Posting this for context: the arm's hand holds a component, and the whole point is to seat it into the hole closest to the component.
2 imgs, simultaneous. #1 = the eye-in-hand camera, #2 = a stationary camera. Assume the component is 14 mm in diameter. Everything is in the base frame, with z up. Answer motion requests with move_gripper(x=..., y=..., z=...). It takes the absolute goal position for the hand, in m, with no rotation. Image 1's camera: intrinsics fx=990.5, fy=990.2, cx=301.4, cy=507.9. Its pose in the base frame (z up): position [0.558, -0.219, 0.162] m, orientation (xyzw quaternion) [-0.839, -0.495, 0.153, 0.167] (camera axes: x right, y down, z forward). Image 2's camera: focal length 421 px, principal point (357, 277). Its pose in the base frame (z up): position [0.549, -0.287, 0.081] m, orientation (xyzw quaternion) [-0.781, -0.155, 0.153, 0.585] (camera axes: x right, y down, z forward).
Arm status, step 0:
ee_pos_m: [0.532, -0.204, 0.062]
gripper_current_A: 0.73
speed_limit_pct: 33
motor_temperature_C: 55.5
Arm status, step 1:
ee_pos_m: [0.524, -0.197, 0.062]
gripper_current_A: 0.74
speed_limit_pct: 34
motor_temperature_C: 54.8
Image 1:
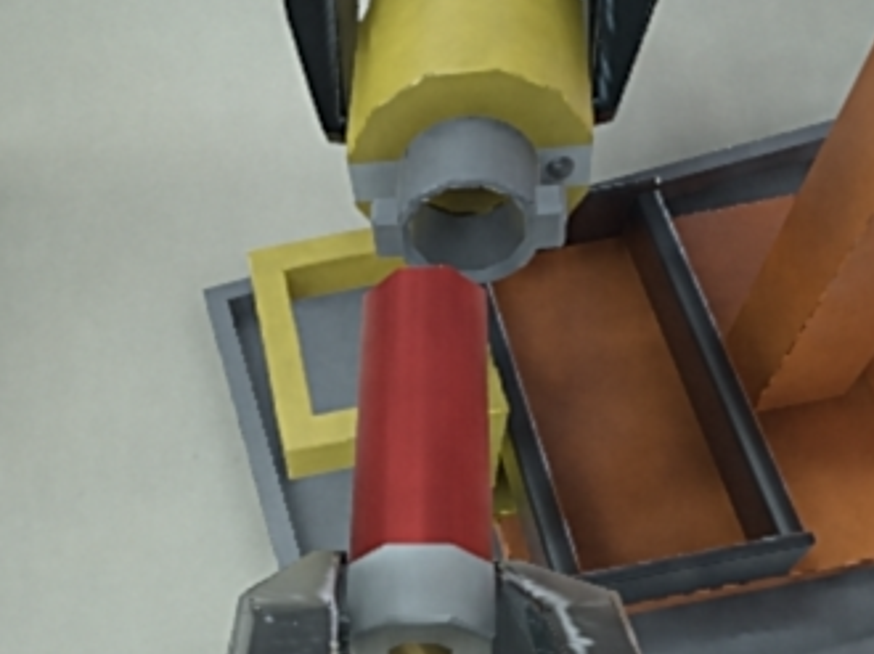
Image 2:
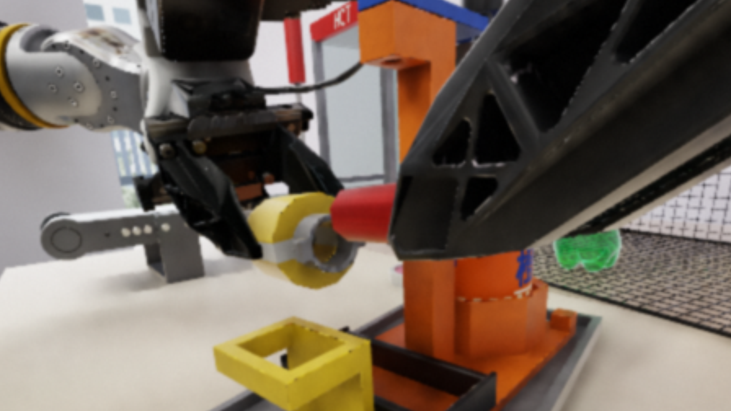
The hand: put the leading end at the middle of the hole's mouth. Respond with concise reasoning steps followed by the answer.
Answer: Now at [0.524, -0.197, 0.062]
Move by [-0.015, 0.016, -0.012]
x: 0.524 - 0.015 = 0.509
y: -0.197 + 0.016 = -0.181
z: 0.062 - 0.012 = 0.050
=> move_gripper(x=0.509, y=-0.181, z=0.050)
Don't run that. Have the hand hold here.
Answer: move_gripper(x=0.524, y=-0.197, z=0.062)
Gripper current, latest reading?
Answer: 0.74 A
